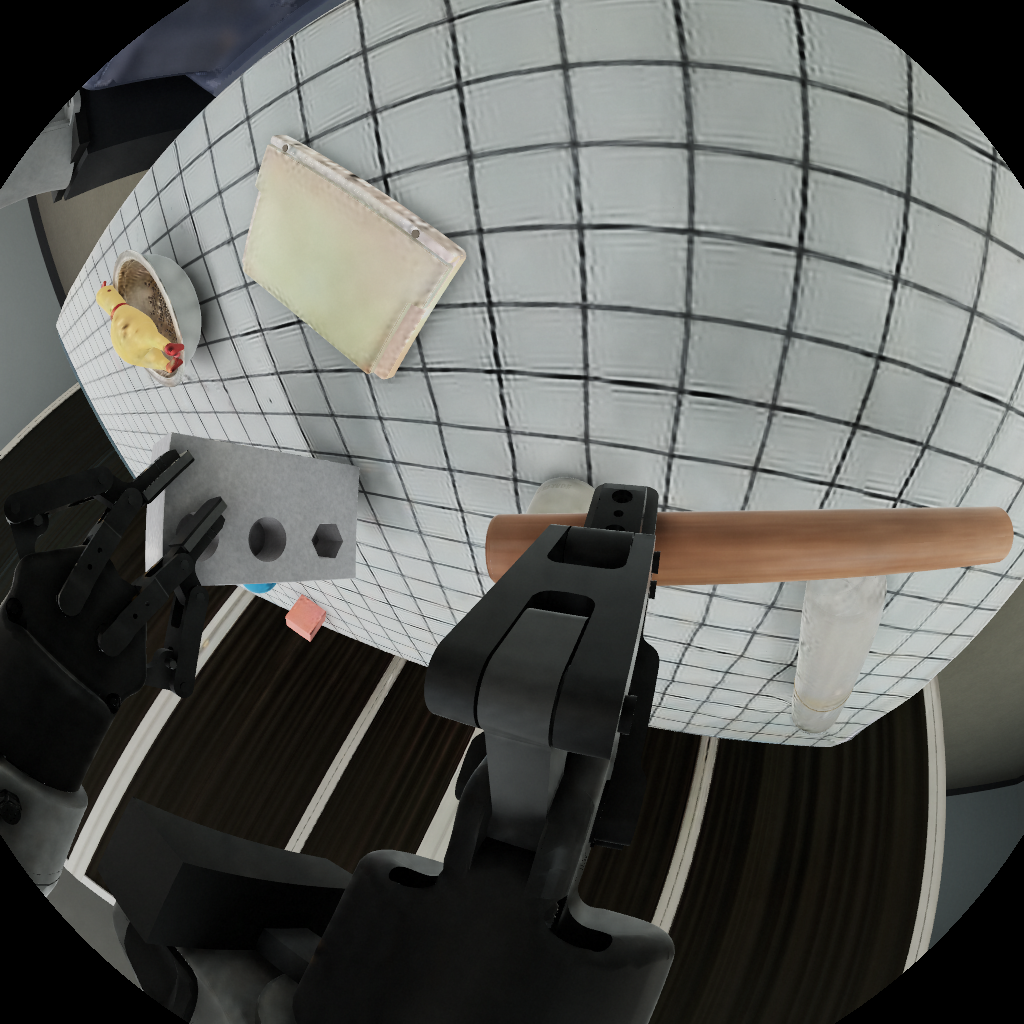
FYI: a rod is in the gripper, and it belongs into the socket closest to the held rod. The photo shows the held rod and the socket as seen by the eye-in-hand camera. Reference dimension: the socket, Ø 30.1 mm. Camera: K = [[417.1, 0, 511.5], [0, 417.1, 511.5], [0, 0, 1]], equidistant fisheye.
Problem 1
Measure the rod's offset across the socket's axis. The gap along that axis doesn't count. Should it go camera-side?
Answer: No.
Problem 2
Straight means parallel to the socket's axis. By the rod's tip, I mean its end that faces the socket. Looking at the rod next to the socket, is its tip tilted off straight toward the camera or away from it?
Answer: Its tip is tilted off toward the camera.
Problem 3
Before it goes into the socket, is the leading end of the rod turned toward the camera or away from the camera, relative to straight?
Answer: toward
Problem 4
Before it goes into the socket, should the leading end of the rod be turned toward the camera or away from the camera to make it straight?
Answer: away
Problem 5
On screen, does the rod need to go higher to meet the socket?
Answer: No
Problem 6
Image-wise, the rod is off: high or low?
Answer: High
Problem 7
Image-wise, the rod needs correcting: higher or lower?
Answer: Lower
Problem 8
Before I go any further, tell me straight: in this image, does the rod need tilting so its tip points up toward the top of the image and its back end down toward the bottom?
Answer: Yes
